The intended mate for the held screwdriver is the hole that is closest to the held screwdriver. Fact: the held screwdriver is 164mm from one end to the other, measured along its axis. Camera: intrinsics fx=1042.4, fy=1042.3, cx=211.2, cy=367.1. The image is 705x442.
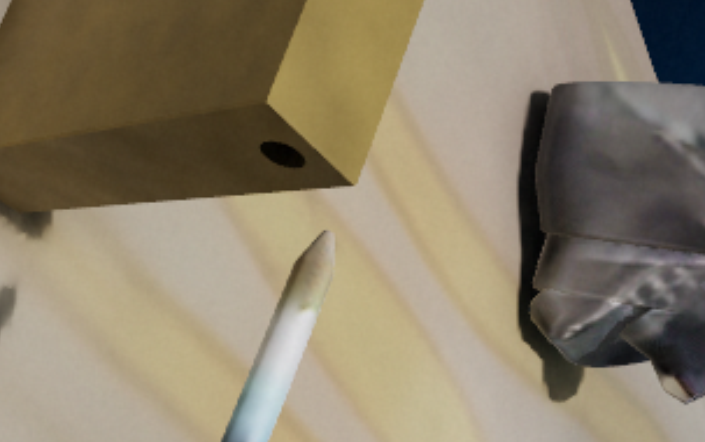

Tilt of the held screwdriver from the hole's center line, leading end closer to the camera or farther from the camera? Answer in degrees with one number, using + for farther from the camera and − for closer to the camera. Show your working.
If it were straight, the held screwdriver would be seen about 67° from end-on
It's seen about 62° from end-on
Its rear end leans 67 - 62 = 5° closer to the camera, so its leading end points farther from the camera
So: 5
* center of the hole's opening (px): (282, 154)
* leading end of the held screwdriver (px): (328, 231)
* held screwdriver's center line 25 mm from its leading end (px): (268, 392)
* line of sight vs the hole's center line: 64°
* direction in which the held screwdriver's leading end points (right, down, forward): [0.35, -0.88, 0.33]
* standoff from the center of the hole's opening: 8.3 mm
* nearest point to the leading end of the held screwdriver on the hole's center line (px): (262, 206)
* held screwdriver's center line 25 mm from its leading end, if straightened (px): (267, 397)
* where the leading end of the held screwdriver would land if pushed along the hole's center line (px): (348, 179)
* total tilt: 5°
